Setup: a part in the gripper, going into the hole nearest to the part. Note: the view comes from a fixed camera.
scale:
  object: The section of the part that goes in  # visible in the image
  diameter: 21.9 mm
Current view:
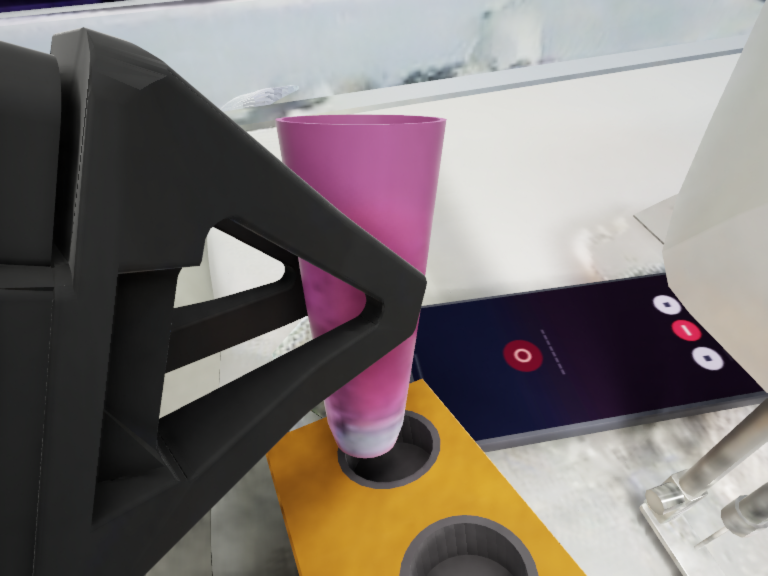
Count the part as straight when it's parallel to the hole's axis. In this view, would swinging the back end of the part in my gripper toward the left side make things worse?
No
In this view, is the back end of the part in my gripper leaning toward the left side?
No
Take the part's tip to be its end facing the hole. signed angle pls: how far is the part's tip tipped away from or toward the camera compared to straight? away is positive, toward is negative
-4°
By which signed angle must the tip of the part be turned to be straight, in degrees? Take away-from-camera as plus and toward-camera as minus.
+4°
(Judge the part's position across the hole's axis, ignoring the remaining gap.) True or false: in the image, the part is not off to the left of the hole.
False
